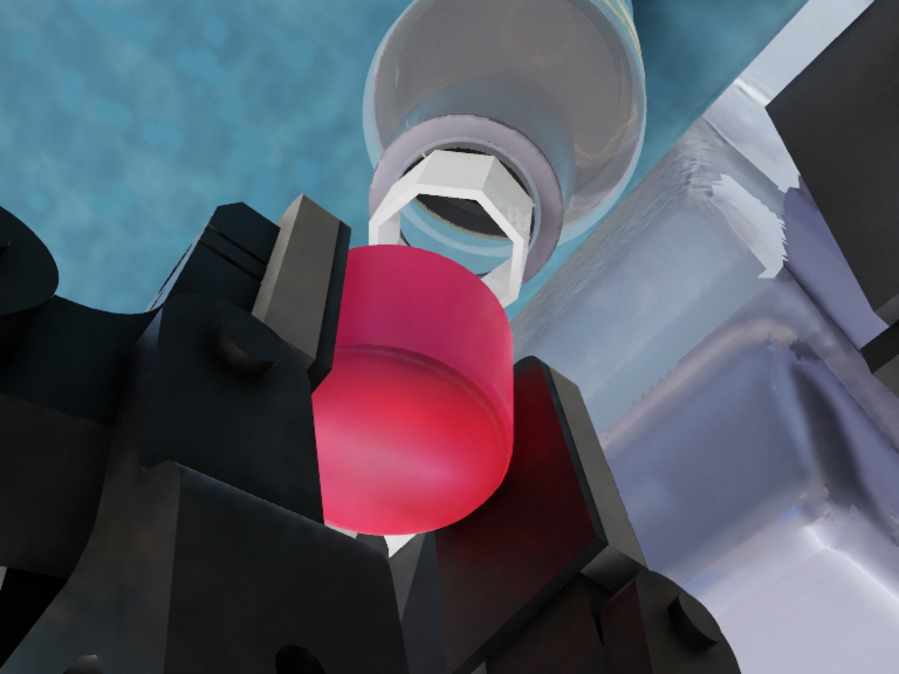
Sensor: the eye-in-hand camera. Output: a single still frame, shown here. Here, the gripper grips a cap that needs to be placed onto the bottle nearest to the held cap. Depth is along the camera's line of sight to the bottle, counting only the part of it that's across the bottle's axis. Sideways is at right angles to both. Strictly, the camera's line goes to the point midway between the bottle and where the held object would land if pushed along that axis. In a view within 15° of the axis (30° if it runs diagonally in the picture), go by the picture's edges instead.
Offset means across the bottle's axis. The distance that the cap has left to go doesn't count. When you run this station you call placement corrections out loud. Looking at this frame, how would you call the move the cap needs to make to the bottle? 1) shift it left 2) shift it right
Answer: 2
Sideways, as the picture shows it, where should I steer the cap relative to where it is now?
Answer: Further right
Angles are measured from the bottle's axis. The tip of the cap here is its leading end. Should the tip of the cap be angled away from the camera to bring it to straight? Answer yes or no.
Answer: yes
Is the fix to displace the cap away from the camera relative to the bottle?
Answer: No
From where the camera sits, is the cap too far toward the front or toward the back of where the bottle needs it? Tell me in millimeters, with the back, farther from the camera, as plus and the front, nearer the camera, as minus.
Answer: +2.3 mm
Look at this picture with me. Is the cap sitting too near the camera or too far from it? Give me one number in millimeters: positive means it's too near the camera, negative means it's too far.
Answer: -2.3 mm
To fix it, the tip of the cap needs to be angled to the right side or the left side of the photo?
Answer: It needs to be angled to the right side.
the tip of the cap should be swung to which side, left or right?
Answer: right
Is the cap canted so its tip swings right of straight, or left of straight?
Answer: Left
